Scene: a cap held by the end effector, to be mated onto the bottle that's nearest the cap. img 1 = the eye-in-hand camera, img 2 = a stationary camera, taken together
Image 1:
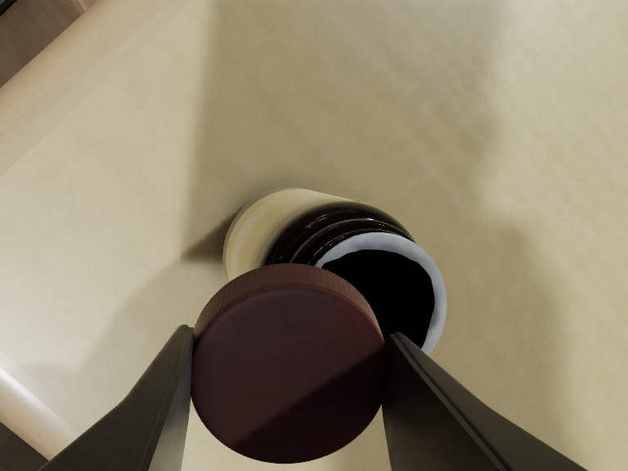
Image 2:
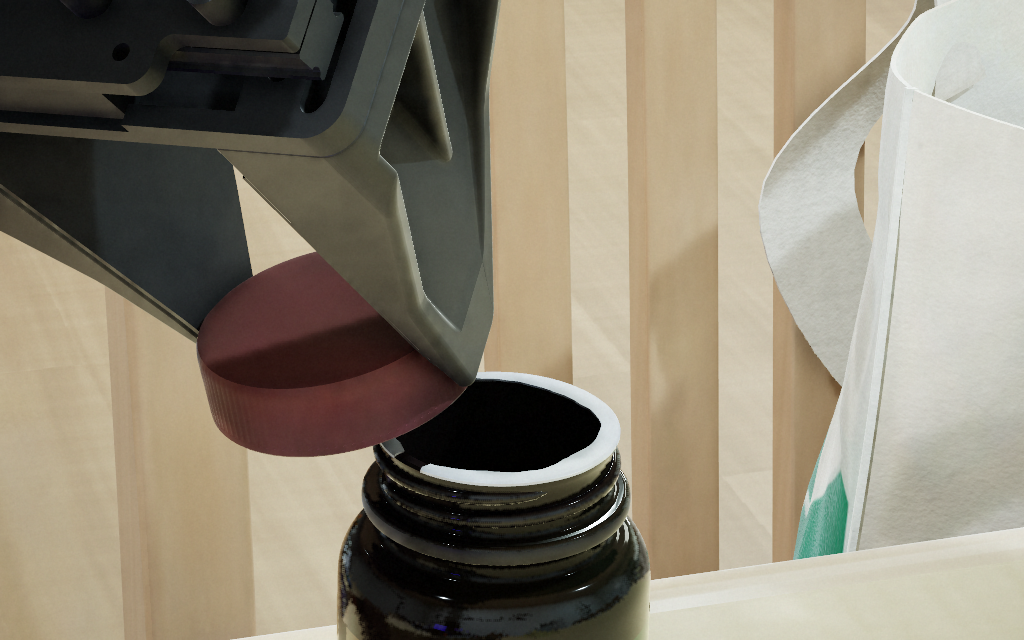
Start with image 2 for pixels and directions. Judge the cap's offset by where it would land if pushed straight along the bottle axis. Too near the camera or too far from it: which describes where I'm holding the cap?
Too far from it.
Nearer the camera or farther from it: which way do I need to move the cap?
Nearer the camera.
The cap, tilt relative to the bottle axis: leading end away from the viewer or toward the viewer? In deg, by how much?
Away, 5 degrees
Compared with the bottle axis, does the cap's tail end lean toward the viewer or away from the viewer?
Toward
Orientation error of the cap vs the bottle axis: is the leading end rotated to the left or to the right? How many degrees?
Right, 13 degrees
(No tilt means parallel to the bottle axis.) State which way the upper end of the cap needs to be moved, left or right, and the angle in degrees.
Right, 13 degrees
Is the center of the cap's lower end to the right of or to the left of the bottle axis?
Left
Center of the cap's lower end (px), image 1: (287,352)
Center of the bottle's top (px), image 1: (375,311)
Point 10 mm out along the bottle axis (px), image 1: (391,321)
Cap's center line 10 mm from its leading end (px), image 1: (290,375)
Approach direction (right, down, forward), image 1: [-0.26, -0.12, 0.96]
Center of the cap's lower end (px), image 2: (345,378)
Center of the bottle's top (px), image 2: (497,424)
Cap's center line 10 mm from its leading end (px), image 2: (330,321)
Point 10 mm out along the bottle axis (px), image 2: (499,363)
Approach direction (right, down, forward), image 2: [-0.02, 0.90, 0.43]
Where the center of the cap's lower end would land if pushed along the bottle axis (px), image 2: (345,410)
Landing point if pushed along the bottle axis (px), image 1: (281,345)
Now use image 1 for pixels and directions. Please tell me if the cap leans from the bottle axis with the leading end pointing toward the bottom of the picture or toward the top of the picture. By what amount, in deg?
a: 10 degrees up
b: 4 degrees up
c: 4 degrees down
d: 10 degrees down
a
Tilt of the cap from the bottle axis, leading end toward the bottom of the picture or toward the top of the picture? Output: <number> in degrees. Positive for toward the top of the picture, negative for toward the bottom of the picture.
10
